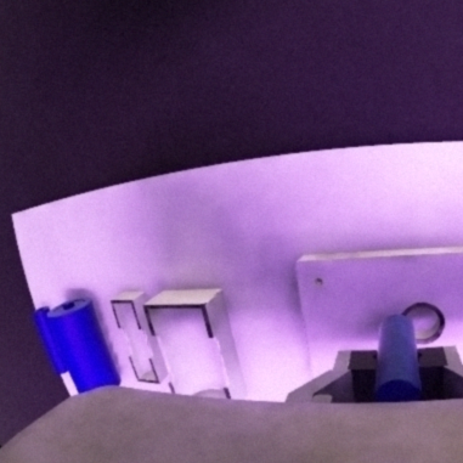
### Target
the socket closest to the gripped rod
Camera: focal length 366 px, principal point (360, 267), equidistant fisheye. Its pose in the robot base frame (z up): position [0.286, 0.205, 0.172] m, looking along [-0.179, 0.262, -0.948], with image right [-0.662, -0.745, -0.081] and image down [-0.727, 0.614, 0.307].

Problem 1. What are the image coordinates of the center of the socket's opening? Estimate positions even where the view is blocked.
(421, 324)
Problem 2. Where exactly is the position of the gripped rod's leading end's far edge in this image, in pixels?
(398, 344)
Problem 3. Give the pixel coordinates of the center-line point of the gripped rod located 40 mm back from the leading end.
(398, 383)
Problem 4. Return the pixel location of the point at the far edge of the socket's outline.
(422, 340)
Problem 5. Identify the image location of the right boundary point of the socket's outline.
(439, 322)
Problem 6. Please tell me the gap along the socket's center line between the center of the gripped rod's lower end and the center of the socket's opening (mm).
9 mm
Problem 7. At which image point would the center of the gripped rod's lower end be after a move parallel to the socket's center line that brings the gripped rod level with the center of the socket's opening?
(396, 320)
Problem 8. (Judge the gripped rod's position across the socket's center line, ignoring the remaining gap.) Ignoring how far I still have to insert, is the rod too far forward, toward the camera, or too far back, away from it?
It's too far forward.
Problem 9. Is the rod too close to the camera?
Yes.
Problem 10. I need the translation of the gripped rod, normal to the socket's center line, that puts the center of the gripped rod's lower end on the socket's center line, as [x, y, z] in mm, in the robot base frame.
[-8.7, -7.7, 0.0]
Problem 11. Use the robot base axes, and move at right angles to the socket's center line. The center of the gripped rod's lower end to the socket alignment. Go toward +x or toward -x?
-x
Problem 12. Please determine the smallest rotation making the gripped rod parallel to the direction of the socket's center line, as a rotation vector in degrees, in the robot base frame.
[0, 0, 0]
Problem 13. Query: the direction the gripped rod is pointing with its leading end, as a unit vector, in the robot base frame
[0.01, 0.00, -1.00]
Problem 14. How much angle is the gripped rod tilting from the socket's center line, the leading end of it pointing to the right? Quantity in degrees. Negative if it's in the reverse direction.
0
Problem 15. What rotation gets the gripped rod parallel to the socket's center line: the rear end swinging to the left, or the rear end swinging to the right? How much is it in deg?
0°
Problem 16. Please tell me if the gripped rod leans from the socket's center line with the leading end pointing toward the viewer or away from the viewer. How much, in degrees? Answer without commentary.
0°
